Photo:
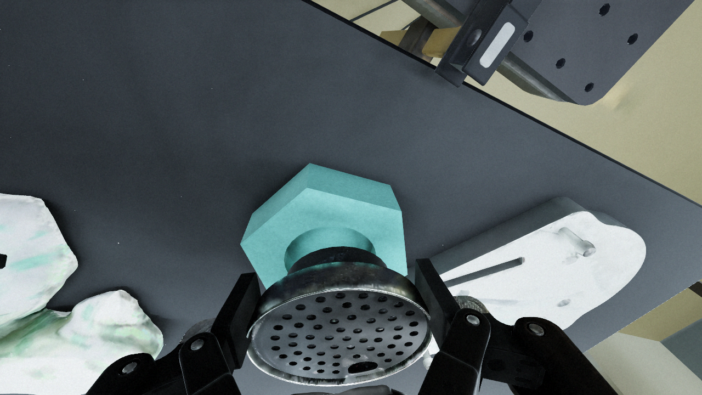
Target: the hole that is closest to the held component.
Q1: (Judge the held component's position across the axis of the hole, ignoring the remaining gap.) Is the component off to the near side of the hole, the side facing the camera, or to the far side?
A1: near
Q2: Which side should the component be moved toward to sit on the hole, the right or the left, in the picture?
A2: left
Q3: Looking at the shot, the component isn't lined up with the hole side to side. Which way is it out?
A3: Right
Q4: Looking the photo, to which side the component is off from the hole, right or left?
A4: Right
